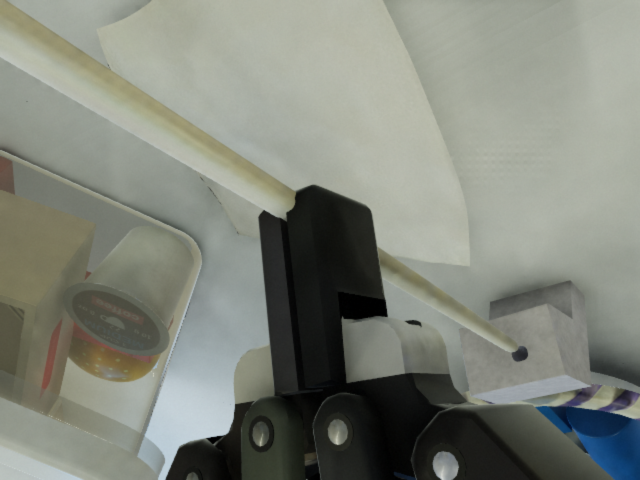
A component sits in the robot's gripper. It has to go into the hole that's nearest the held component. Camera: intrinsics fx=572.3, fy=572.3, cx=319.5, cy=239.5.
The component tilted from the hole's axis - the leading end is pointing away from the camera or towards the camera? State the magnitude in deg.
1 degree away

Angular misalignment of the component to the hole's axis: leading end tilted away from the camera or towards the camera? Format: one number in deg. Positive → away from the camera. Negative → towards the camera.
1

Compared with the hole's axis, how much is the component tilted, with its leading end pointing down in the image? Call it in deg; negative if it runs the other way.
3

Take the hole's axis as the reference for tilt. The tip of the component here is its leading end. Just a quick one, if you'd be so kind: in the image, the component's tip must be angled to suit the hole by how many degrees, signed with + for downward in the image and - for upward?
-3°

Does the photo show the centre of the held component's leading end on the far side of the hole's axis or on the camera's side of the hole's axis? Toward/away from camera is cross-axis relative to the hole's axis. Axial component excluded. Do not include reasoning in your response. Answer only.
camera's side

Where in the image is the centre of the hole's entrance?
[519, 353]

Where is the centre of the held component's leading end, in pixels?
[513, 347]

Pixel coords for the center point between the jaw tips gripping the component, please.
[318, 208]

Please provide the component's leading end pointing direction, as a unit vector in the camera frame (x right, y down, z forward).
[0.62, 0.37, 0.70]

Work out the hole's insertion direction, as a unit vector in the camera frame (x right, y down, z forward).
[0.65, 0.32, 0.68]

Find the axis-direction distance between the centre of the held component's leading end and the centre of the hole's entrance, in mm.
11.9

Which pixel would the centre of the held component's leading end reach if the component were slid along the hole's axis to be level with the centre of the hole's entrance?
[528, 354]

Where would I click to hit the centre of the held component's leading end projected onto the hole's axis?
[505, 347]
